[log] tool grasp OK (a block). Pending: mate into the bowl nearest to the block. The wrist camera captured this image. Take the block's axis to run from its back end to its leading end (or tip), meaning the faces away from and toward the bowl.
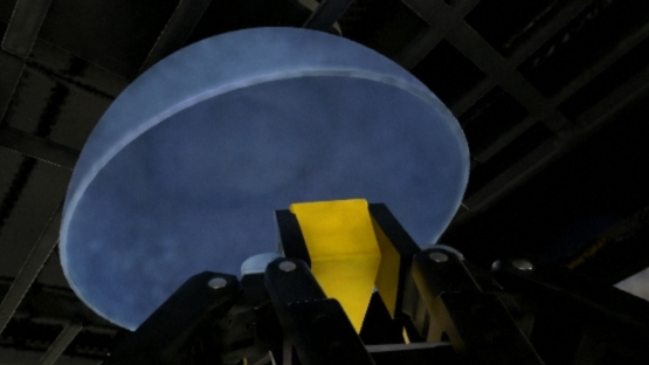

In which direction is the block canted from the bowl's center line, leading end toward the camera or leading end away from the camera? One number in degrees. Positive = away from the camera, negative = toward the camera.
5
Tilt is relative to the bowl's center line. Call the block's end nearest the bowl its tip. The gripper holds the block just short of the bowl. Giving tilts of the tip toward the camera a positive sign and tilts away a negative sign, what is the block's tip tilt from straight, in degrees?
-5°
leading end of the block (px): (316, 271)
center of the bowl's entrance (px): (270, 245)
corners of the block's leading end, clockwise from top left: (289, 202), (366, 196), (336, 320), (280, 324)
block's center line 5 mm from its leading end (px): (318, 281)
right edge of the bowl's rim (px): (463, 183)
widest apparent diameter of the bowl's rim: 408 px
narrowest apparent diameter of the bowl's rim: 246 px
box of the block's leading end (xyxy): [280, 196, 366, 324]
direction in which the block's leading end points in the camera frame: [-0.07, -0.77, 0.63]
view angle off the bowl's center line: 55°
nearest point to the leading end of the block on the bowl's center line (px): (281, 281)
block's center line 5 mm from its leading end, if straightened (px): (320, 281)
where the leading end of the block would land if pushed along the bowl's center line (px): (304, 235)
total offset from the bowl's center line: 14.7 mm
